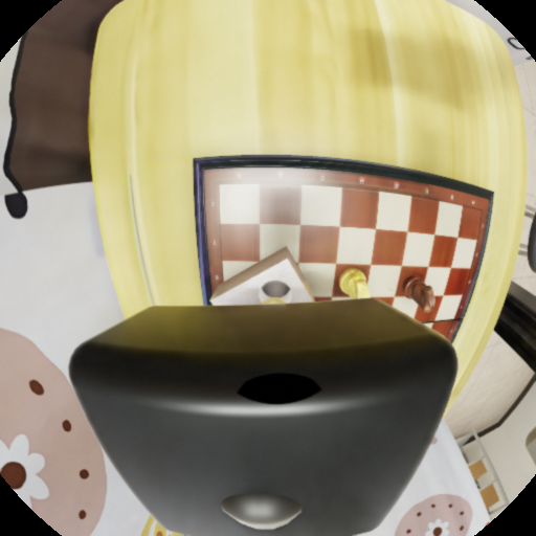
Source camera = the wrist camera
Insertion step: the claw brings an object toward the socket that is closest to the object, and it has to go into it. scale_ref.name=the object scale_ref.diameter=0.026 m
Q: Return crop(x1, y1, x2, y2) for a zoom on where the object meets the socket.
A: crop(220, 260, 330, 370)
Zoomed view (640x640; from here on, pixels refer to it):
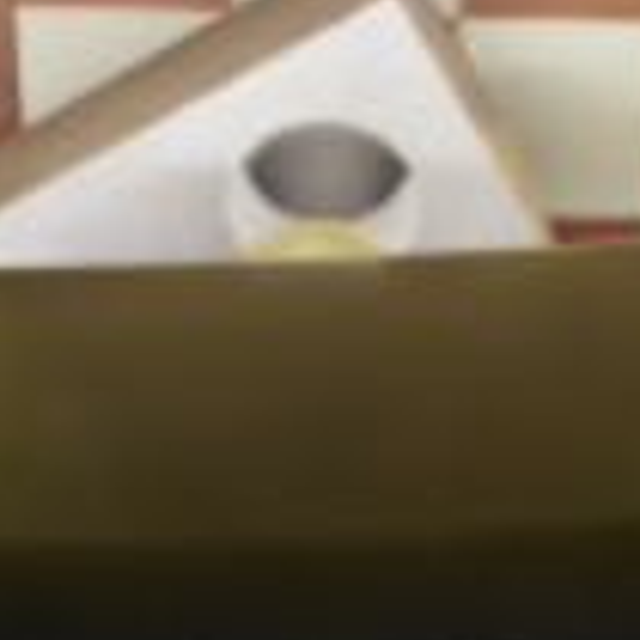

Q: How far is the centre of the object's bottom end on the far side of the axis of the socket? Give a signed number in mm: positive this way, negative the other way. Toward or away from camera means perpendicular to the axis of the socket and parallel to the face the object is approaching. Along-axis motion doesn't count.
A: +6.0

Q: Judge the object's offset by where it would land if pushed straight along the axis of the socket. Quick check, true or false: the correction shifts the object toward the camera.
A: True

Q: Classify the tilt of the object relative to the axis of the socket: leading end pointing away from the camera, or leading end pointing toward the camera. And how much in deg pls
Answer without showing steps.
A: Toward, 12°

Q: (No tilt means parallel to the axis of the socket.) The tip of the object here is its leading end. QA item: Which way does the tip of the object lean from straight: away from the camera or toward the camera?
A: The tip leans 12° toward the camera.
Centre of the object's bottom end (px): (320, 288)
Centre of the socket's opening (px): (323, 209)
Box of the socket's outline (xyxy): [227, 121, 420, 291]
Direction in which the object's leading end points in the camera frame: [0.04, -0.54, 0.84]
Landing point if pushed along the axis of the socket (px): (322, 246)
